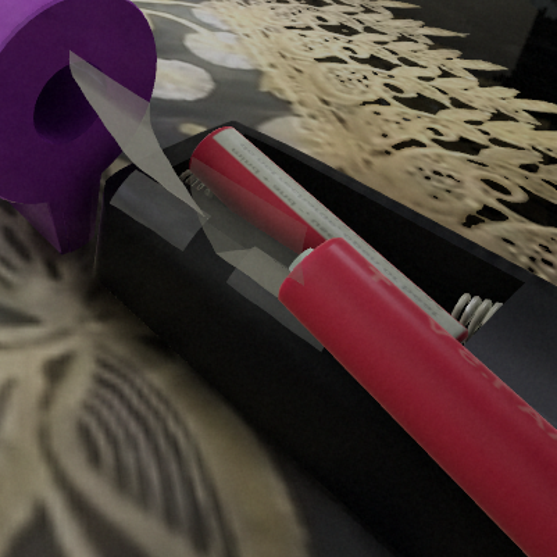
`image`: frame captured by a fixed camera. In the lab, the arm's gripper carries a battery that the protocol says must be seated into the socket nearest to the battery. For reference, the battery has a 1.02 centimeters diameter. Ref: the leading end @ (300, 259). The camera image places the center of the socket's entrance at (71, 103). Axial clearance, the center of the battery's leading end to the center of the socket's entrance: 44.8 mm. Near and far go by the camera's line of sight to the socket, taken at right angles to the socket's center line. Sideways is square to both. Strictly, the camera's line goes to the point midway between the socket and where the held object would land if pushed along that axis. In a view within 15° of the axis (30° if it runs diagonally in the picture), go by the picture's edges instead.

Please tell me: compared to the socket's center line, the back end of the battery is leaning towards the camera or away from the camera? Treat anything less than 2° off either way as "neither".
away
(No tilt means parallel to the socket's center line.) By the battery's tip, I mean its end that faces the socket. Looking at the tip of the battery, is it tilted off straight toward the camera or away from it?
Toward
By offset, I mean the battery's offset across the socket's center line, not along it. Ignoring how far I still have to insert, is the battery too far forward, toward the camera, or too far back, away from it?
It's too far forward.
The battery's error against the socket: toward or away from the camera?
Toward
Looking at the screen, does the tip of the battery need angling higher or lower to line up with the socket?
Lower
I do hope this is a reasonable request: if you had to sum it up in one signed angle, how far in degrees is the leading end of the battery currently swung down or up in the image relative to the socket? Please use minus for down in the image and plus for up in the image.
+10°
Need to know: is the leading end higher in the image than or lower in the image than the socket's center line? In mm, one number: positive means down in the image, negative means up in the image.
-1
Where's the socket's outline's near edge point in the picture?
(44, 84)
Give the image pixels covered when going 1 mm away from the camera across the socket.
4.1
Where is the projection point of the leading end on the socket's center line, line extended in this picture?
(301, 267)
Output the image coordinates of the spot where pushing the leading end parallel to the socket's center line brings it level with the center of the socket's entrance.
(68, 96)
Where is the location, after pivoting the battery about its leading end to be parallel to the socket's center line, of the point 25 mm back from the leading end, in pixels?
(533, 422)
